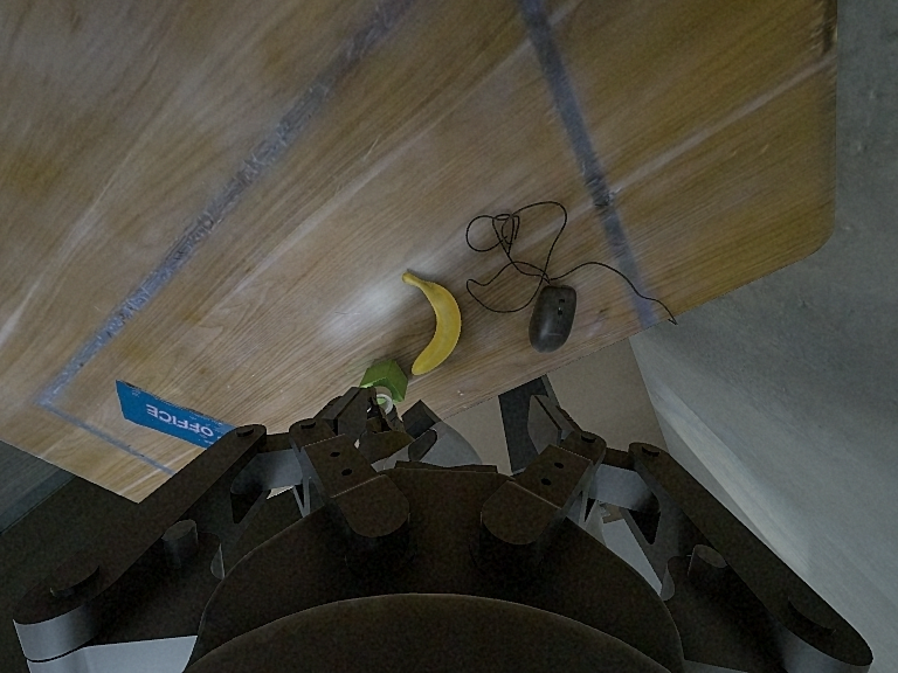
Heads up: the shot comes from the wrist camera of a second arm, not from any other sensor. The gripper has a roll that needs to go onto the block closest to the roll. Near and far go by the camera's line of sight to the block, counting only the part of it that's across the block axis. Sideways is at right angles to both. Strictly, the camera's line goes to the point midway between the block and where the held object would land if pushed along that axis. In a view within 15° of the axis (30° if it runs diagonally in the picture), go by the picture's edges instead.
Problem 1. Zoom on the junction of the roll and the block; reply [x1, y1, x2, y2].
[330, 310, 450, 430]
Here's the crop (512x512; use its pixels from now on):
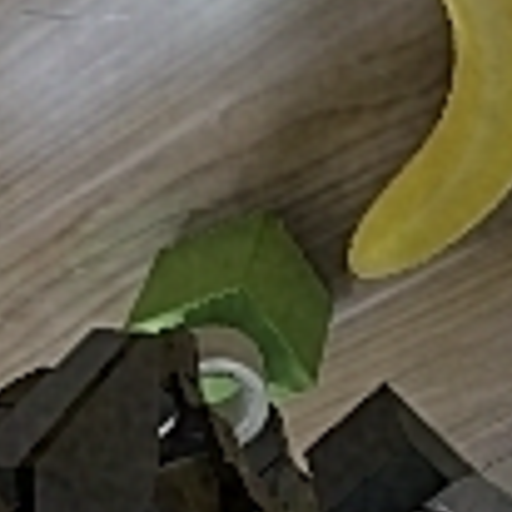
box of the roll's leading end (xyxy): [152, 325, 263, 418]

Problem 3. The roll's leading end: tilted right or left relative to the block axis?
left

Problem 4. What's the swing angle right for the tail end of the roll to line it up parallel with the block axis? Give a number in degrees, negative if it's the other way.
-12.6
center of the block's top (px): (219, 361)
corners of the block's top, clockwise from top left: (118, 332), (242, 287), (317, 389), (198, 429)

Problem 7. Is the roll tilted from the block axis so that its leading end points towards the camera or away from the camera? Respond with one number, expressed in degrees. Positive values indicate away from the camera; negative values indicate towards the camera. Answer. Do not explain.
15.1
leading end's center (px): (208, 372)
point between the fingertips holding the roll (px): (209, 391)

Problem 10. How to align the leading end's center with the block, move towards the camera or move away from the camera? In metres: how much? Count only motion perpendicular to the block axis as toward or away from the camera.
Unclear from this view: somewhere between 0.0020 m towards and 0.0100 m away. I'd look again from closer, or from another side.
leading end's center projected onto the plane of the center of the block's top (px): (216, 350)
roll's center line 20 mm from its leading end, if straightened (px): (194, 412)
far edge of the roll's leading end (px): (196, 417)
